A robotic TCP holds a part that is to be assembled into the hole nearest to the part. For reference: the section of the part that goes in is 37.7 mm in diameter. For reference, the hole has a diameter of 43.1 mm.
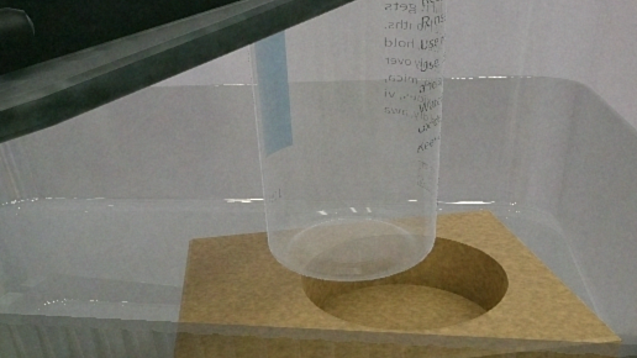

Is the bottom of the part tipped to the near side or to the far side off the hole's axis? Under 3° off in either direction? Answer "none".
none
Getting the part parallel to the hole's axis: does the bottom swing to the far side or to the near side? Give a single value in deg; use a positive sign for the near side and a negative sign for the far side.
+1
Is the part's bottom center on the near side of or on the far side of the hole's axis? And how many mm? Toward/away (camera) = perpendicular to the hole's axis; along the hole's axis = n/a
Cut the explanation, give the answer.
10.9 mm to the far side
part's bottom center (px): (351, 246)
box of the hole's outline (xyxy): [300, 234, 508, 330]
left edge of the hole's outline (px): (301, 276)
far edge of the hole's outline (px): (398, 233)
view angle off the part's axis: 64°
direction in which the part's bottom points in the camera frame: [0.06, 0.86, 0.50]
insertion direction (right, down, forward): [0.06, 0.87, 0.49]
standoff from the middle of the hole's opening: 1.9 mm
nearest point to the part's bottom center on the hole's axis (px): (402, 267)
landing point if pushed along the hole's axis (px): (351, 253)
